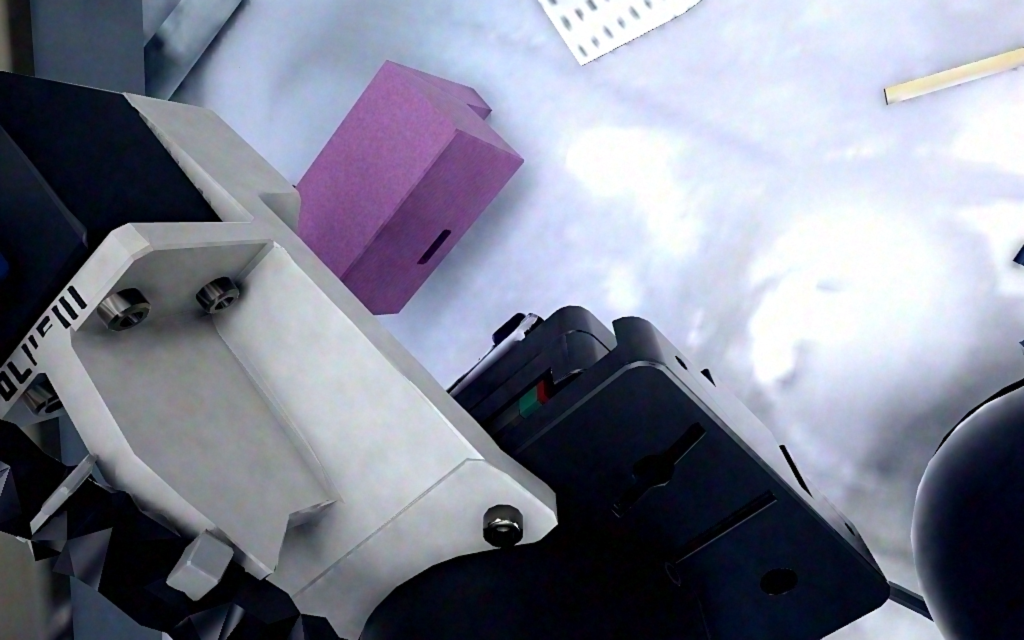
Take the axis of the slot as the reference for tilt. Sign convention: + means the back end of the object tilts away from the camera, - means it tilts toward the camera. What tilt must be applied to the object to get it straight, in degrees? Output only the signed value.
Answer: +4.5

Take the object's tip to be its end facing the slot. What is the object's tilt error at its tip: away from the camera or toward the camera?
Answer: The tip is off by 4.5° away from the camera.

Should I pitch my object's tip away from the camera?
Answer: No.

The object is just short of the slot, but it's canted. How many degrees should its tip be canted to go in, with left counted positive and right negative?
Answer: +8.8°

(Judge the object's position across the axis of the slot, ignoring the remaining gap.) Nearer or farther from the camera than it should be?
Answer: nearer
